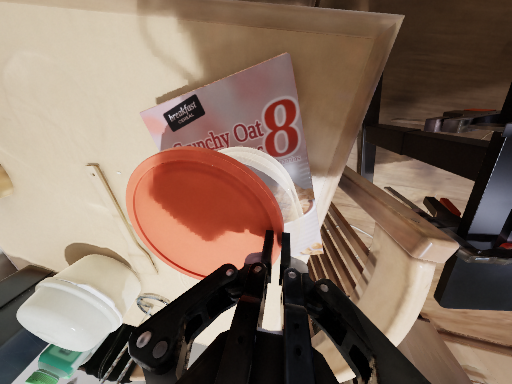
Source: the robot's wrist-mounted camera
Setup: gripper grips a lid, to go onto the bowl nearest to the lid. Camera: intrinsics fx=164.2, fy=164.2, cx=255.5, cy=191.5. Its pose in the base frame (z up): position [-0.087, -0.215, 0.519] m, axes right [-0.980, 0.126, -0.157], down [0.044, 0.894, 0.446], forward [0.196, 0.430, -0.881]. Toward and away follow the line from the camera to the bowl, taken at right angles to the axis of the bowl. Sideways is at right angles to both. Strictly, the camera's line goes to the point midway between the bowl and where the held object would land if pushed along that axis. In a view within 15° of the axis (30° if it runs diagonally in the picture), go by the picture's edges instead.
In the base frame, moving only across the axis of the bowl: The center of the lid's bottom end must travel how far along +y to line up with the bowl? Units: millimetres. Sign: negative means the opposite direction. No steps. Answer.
+5.8
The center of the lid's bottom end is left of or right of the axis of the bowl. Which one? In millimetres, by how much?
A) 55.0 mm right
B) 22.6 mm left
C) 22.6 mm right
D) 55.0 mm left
B
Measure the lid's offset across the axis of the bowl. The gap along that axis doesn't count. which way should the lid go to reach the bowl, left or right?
right
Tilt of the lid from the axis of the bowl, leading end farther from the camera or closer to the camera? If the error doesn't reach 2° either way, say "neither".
neither
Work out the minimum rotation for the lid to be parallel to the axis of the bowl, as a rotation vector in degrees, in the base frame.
[0, -1, 0]
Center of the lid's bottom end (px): (205, 225)
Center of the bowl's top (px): (229, 228)
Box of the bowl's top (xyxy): [160, 156, 304, 277]
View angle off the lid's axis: 46.8°
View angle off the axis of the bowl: 43.2°
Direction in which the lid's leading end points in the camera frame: [0.17, -0.45, 0.88]
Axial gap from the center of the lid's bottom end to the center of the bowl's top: 2.7 mm
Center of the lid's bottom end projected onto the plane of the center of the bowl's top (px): (206, 223)
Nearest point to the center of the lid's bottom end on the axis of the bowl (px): (228, 230)
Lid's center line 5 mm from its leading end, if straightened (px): (202, 228)
